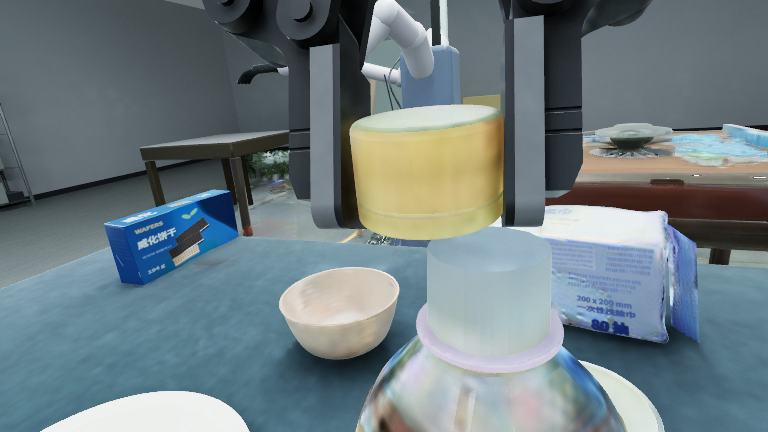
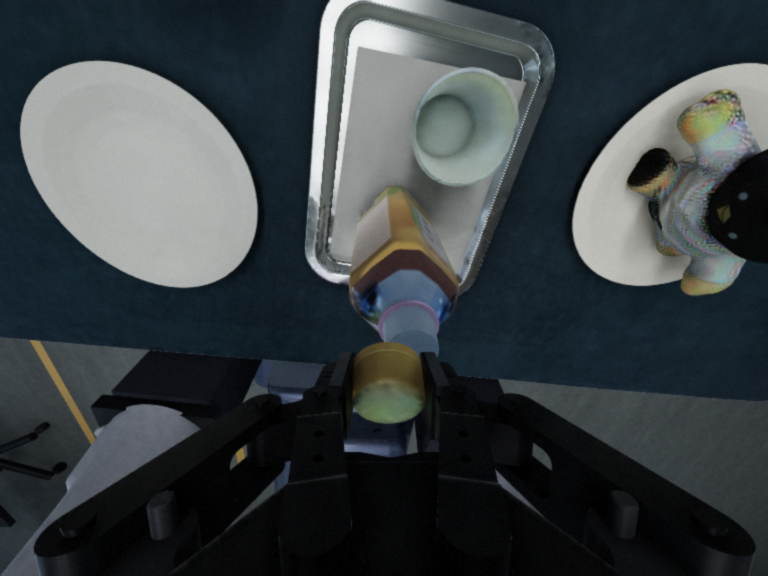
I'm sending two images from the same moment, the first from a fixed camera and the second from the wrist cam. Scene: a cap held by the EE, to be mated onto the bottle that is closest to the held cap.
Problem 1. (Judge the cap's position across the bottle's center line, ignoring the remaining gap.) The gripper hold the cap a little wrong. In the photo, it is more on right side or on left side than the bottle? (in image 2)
Left side
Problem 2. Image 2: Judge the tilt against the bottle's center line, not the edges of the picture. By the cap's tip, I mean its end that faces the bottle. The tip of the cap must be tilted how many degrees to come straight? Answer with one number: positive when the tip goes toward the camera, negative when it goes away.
-5°
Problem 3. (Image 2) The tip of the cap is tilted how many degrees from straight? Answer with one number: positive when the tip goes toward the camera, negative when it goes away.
+5°
